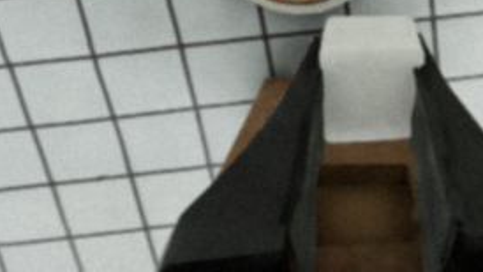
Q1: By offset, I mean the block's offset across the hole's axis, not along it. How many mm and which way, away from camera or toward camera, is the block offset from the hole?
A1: 5.2 mm away from the camera.
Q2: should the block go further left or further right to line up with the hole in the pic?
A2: further left
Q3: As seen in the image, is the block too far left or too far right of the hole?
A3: Too far right
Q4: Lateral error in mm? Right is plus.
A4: 3.5 mm
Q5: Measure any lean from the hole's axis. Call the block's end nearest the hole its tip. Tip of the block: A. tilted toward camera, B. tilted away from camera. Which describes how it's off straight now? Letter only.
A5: B
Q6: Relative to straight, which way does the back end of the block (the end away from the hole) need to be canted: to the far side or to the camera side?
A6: Far side
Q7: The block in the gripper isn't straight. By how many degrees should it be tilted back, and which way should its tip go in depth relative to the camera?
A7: 4°, tip toward the camera
